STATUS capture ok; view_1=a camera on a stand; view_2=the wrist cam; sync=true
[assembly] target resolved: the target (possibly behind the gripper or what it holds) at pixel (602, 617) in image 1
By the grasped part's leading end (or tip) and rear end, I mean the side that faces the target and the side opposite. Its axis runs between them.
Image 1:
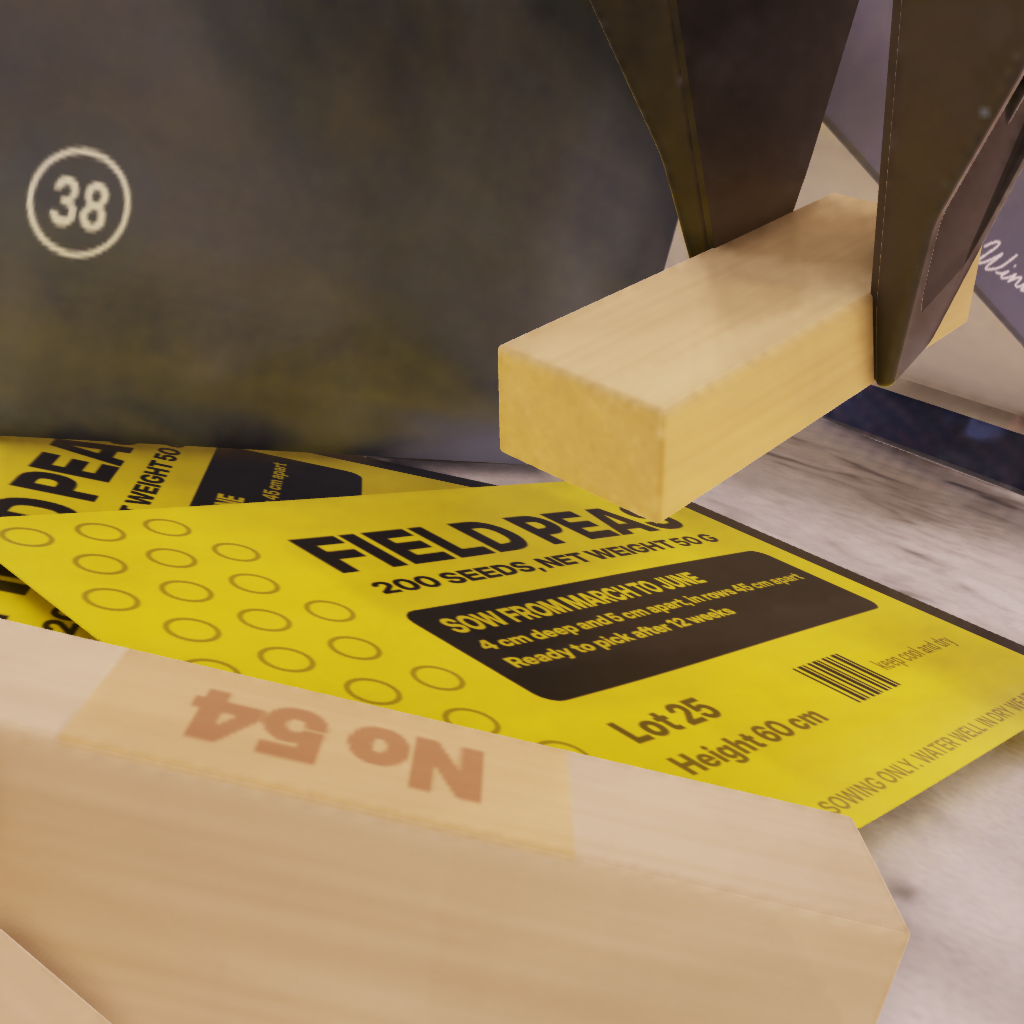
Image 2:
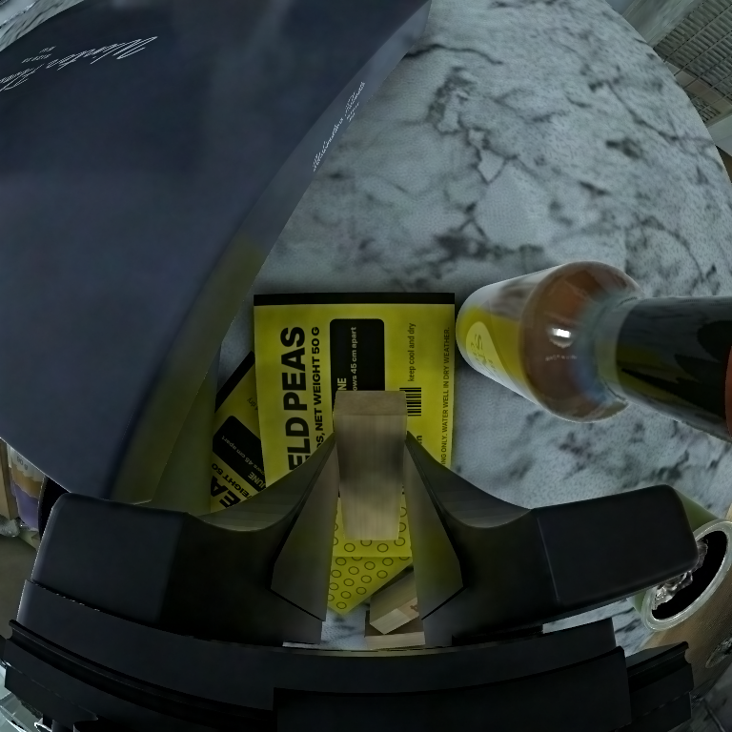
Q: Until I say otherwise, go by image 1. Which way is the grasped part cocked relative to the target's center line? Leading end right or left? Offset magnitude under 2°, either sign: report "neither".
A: Right
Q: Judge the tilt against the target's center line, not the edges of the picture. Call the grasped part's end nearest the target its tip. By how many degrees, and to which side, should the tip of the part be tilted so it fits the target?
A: 11° to the left
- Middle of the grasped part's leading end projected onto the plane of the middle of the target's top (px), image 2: [372, 434]
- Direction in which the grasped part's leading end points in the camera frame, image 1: [0.01, 0.84, 0.54]
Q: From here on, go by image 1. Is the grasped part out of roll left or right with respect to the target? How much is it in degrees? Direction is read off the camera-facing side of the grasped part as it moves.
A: 1° left
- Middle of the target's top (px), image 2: [354, 444]
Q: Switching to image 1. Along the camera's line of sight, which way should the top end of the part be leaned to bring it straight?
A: Away from the camera
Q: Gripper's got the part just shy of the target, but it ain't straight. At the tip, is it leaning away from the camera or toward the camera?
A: Away
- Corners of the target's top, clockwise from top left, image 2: [252, 305], [454, 301], [444, 555], [274, 553]
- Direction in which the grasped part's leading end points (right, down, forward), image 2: [0.02, -0.50, 0.87]
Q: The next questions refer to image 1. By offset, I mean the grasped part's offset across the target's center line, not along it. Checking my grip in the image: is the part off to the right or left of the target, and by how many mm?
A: Right, 11.0 mm
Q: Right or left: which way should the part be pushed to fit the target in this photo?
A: It should be pushed to the left.
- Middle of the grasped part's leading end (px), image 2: [371, 463]
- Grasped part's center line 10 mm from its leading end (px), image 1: [761, 314]
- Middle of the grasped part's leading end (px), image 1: [754, 381]
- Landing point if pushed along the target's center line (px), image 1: [675, 639]
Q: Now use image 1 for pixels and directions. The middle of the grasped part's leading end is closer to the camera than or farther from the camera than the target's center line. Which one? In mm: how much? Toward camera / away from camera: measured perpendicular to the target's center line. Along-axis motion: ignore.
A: 0.1 mm closer
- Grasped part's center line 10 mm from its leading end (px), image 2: [370, 480]
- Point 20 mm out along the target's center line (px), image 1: [639, 489]
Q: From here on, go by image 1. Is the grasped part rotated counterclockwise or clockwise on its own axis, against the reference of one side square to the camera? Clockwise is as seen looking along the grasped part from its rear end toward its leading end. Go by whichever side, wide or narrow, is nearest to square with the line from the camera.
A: Clockwise
